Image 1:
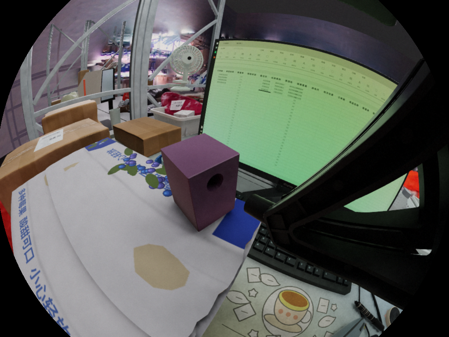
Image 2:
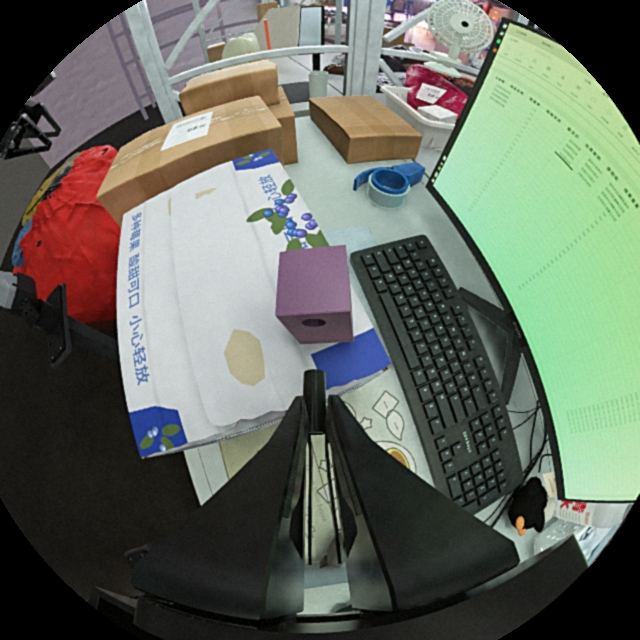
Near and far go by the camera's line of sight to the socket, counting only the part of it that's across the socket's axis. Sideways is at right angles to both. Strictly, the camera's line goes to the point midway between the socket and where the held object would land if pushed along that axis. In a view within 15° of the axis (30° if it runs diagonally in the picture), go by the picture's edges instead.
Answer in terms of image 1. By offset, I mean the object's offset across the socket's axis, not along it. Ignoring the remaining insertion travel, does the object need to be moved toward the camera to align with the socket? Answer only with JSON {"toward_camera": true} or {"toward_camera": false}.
{"toward_camera": false}
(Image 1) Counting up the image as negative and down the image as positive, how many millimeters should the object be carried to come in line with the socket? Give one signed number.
+3.0 mm
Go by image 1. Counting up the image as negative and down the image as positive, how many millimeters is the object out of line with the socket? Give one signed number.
-3.0 mm
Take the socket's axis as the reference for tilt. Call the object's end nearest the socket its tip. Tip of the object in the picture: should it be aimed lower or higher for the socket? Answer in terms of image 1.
higher
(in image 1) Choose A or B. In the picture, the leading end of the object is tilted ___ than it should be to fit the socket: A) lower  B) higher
A
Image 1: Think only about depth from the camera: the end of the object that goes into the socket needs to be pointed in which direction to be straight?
Toward the camera
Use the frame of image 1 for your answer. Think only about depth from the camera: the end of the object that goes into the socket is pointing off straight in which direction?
Away from the camera
